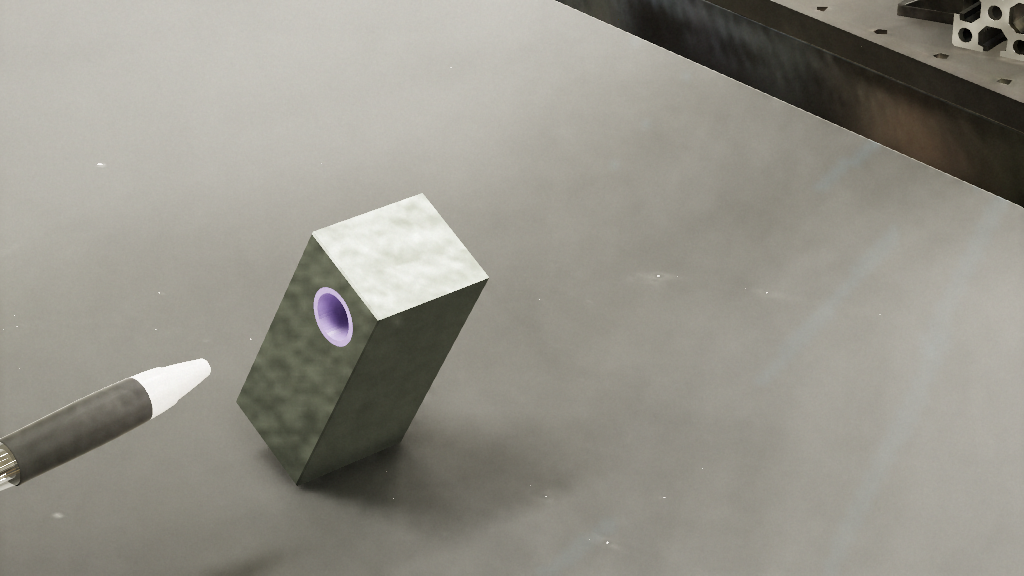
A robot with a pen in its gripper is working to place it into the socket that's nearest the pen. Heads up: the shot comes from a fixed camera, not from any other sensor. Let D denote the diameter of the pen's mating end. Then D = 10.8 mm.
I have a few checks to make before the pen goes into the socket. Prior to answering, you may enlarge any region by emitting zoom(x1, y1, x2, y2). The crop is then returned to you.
zoom(30, 130, 470, 570)
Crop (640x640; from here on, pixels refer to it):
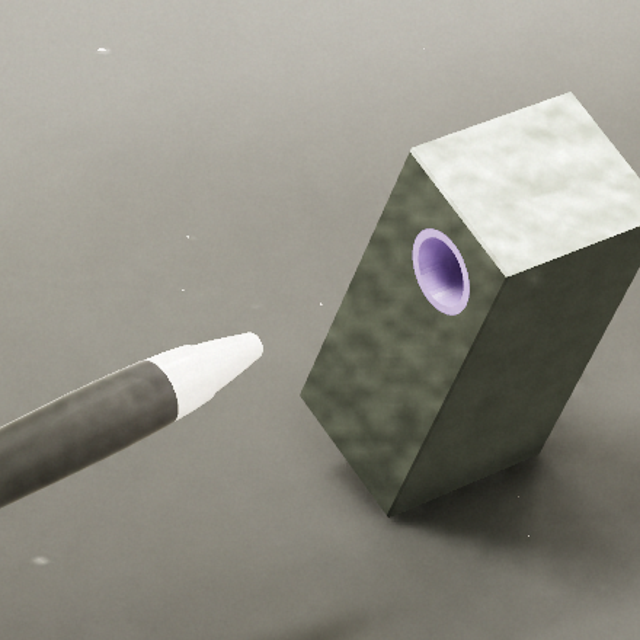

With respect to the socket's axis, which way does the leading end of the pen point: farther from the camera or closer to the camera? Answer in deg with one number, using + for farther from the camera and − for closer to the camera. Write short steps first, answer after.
Leading end at x=255, y=343
30 mm back along its center line: x=96, y=421
If it were straight, that would be at x=92, y=405
The difference has a component of 3.2 px farther from the camera
At about 3.17 px/mm, that's 3.2 / 3.17 = 1.0 mm
Its tail end leans asin(1.0 / 30) = 2° that way, so its leading end points closer to the camera
=> -2

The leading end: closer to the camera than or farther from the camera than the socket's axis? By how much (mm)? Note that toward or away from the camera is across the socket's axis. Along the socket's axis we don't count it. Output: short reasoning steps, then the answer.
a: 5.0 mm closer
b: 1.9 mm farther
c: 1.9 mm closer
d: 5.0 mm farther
Leading end at x=255, y=343, socket at x=440, y=272
Gap along the axis ≈ 33.3 mm
Pushed straight in, it lands at x=425, y=279
Its miss has a component of 17.2 px farther from the camera
Scale that way ≈ 3.46 px/mm
Offset = 17.2 / 3.46 = 5.0 mm
=> d

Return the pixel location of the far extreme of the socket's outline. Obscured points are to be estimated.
x=422, y=279

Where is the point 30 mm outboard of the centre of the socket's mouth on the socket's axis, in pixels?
x=288, y=330

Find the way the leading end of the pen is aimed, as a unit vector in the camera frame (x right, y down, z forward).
[0.73, -0.37, 0.58]
